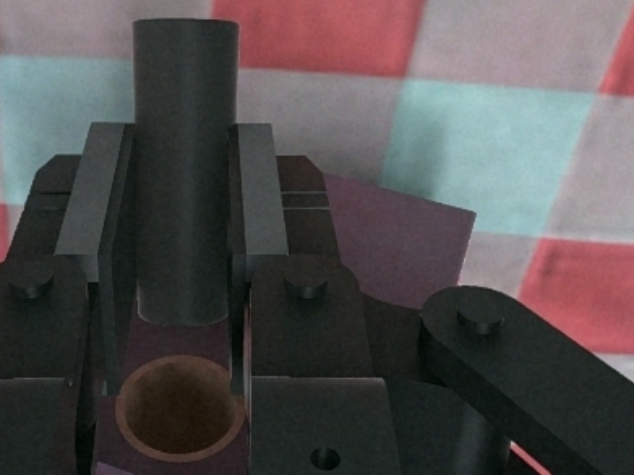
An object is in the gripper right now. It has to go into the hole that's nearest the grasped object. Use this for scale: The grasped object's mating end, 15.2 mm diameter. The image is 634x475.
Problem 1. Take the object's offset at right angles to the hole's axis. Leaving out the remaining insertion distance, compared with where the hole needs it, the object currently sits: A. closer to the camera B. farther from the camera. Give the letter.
B
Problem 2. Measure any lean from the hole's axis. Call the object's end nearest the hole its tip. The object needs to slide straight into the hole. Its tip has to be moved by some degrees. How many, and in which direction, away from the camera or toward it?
34 degrees, away from the camera.
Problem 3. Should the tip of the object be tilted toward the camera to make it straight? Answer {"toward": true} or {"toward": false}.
{"toward": false}
